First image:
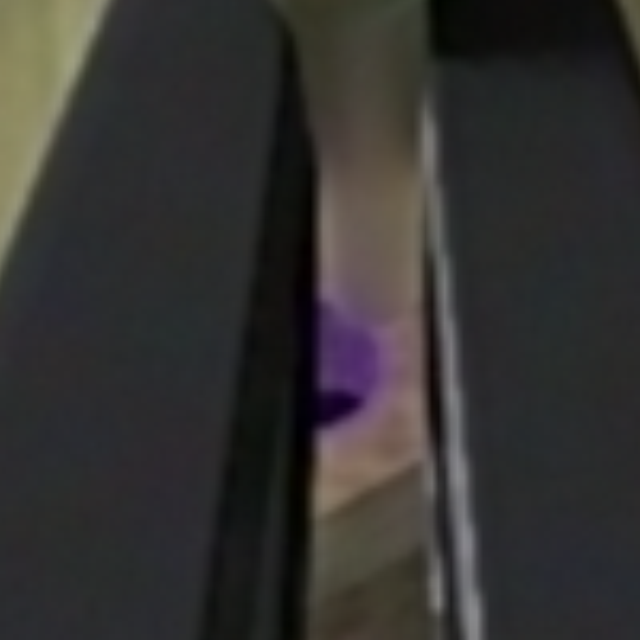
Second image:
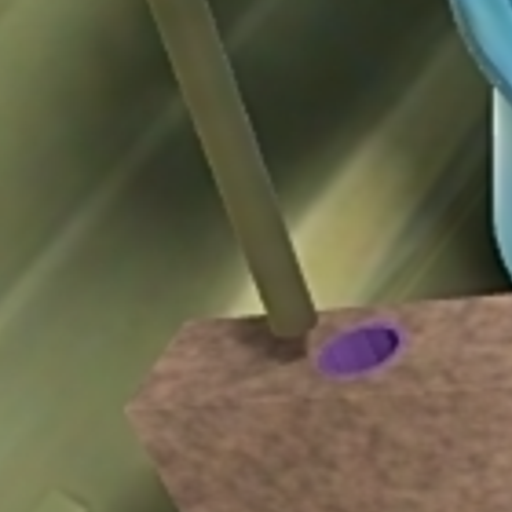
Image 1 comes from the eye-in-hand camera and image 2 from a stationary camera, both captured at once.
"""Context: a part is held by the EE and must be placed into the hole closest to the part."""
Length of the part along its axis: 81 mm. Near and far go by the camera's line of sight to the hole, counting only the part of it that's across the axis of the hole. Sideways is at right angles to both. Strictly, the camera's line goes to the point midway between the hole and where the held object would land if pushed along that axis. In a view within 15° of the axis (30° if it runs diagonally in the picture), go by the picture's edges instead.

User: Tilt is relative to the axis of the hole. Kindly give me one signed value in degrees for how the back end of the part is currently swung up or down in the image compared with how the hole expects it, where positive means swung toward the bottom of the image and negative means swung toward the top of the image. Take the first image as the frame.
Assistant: +4°

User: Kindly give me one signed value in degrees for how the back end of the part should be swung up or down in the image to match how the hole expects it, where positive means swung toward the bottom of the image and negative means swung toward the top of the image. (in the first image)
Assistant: -4°

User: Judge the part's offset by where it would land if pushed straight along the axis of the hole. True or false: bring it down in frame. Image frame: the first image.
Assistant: True

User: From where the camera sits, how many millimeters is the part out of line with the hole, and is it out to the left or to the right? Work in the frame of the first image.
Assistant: 4 mm, to the right

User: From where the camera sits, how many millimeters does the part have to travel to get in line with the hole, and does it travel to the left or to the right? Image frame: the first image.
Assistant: 4 mm, to the left

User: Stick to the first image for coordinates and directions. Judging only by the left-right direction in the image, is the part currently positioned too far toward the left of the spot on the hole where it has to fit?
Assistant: No
